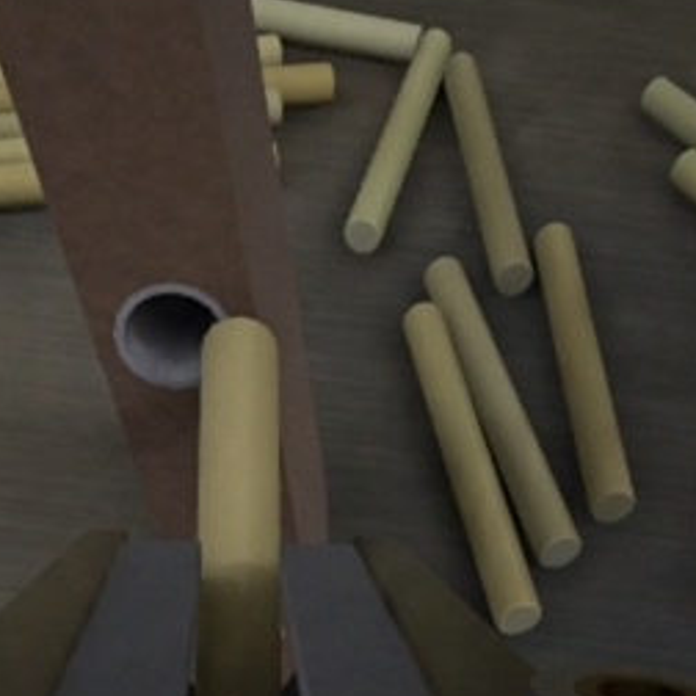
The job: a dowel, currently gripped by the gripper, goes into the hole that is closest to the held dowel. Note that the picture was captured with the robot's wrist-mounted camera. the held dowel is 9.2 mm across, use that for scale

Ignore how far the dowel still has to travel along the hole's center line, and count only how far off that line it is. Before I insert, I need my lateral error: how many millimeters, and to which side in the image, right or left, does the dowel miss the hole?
8.3 mm, right
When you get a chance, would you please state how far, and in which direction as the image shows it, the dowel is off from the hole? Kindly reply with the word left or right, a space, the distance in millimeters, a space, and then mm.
right 8.3 mm
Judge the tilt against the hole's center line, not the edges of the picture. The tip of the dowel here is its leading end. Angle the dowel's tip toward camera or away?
away
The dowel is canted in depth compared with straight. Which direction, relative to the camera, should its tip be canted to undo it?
Away from the camera
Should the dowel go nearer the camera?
No
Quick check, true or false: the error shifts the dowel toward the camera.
True
